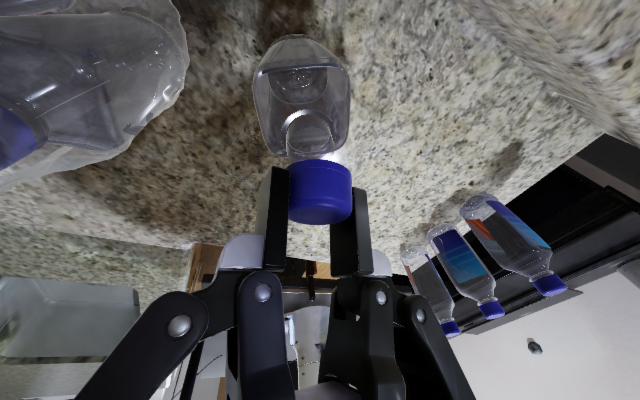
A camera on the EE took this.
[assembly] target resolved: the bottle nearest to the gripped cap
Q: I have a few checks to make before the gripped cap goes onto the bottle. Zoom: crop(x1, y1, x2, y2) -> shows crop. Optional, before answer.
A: crop(220, 80, 390, 250)
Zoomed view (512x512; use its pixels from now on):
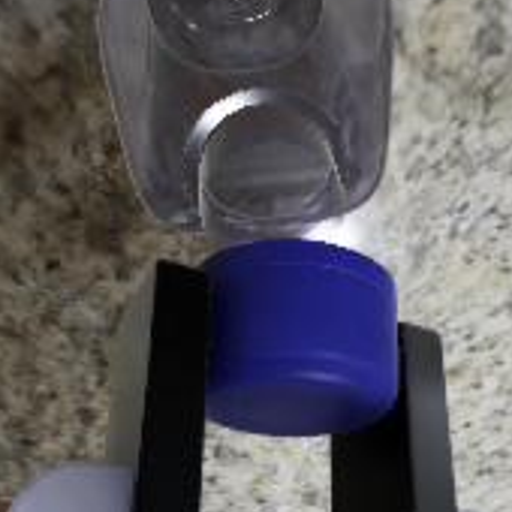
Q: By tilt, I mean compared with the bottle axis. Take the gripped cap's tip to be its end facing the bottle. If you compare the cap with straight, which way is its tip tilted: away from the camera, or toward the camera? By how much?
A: Toward the camera, 23 degrees
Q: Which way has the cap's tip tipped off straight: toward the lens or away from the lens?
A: Toward the lens, by 23°.
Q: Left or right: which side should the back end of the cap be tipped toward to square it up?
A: Right
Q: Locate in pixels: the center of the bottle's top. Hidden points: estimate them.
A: [273, 212]
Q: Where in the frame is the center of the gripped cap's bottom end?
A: [291, 294]
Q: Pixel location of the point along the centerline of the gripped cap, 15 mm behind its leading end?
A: [289, 389]
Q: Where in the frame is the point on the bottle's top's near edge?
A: [261, 143]
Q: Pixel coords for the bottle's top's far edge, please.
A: [283, 271]
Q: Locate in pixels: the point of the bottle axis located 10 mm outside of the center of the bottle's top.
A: [278, 244]
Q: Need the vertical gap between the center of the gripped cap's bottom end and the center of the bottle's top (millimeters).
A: 23.8 mm
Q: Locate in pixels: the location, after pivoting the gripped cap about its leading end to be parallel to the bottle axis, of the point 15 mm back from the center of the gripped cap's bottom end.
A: [304, 363]
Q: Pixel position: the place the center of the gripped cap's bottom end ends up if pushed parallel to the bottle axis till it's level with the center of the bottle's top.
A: [277, 211]
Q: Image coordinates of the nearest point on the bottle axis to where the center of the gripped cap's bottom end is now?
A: [287, 295]
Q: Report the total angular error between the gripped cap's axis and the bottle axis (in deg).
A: 25 deg
